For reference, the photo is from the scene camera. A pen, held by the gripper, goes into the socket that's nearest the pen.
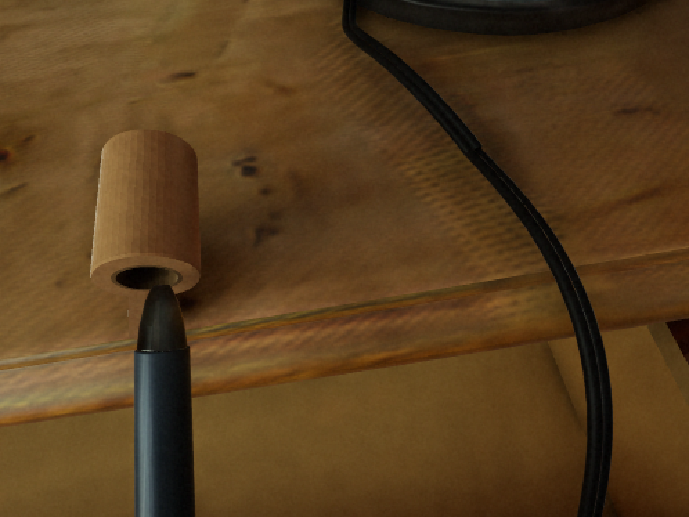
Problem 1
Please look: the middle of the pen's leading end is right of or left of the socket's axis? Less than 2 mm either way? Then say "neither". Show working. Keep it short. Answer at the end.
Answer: Leading end at (161, 284), socket at (147, 278)
Gap along the axis ≈ 2.5 mm
Pushed straight in, it lands at (161, 272)
Its miss has a component of 13.8 px right
Scale that way ≈ 5.26 px/mm
Offset = 13.8 / 5.26 = 2.6 mm
Answer: Right

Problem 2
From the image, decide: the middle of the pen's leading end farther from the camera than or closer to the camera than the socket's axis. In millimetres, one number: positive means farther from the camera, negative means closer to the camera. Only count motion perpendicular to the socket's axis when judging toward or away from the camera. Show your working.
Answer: Leading end at (161, 284), socket at (147, 278)
Gap along the axis ≈ 2.5 mm
Pushed straight in, it lands at (161, 272)
Its miss has a component of 6.3 px closer to the camera
Scale that way ≈ 2.05 px/mm
Offset = 6.3 / 2.05 = 3.1 mm
Answer: -3.1

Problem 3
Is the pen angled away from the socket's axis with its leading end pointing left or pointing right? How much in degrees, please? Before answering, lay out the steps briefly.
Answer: Leading end at (161, 284)
30 mm back along its center line: (164, 450)
If it were straight, that would be at (158, 454)
The difference has a component of 6.3 px right
At about 6.13 px/mm, that's 6.3 / 6.13 = 1.0 mm
Its tail end leans asin(1.0 / 30) = 2° that way, so its leading end points left
Answer: Left, 2°

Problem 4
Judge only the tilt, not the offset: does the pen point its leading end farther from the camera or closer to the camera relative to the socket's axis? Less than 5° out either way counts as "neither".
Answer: Closer

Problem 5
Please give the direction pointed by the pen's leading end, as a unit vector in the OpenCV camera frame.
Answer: [-0.08, -0.97, 0.22]

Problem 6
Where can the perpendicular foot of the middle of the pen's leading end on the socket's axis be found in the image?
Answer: (147, 290)
